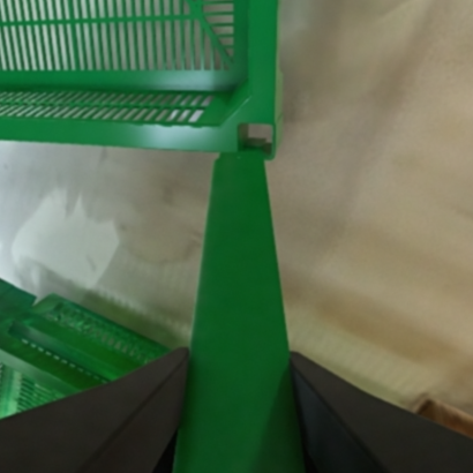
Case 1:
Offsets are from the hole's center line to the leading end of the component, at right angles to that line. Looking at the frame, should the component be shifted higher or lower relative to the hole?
Higher

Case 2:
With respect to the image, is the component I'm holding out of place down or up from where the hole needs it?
down

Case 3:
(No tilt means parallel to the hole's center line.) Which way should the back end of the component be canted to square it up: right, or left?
It should be canted left.

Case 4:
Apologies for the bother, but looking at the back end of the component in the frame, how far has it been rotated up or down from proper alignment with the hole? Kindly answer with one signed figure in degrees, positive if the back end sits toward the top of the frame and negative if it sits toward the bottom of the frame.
-3°

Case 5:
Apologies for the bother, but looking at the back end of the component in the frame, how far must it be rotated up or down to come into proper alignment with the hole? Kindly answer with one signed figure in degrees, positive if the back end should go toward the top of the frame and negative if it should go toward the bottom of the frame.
+3°
